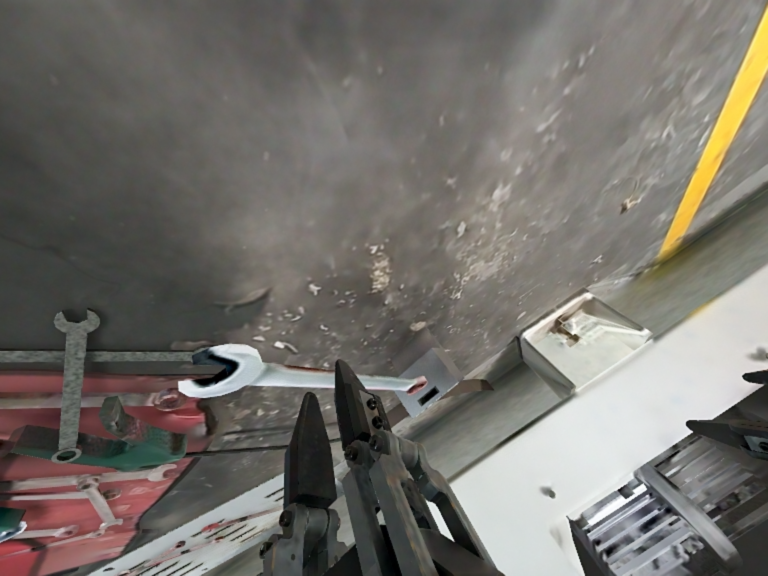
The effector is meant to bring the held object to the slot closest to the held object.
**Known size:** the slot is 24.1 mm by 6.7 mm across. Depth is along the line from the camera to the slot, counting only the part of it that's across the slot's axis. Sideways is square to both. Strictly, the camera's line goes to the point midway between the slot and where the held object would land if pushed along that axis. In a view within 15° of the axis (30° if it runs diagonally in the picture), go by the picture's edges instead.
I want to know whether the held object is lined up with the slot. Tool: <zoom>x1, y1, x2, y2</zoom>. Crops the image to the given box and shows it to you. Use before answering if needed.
<zoom>370, 340, 470, 440</zoom>
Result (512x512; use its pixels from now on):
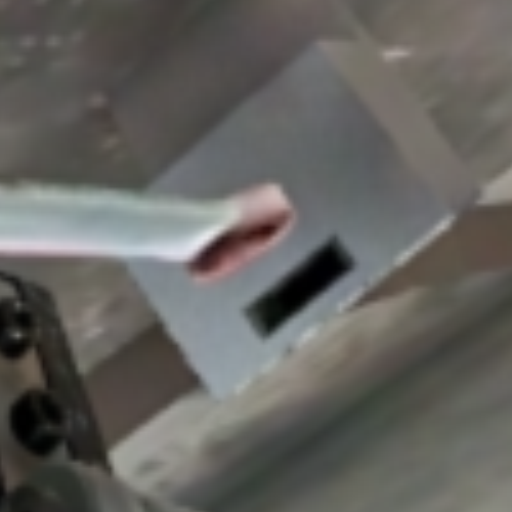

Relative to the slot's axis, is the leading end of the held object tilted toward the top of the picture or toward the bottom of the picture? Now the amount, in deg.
Down, 10 deg

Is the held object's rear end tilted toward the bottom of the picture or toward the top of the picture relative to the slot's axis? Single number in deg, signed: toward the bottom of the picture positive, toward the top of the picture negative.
-10

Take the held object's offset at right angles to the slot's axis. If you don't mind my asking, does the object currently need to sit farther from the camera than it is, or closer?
farther

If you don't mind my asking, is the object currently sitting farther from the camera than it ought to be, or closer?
closer
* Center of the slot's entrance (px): (298, 288)
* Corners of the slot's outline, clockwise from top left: (250, 307), (329, 242), (348, 268), (268, 334)
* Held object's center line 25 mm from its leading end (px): (205, 231)
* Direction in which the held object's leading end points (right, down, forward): [0.53, 0.31, 0.79]

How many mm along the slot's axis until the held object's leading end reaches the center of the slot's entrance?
Hard to tell at this size: probably 27 to 62 mm. A closer look would help.
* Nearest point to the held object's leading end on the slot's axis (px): (247, 316)
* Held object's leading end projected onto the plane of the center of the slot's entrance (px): (311, 214)
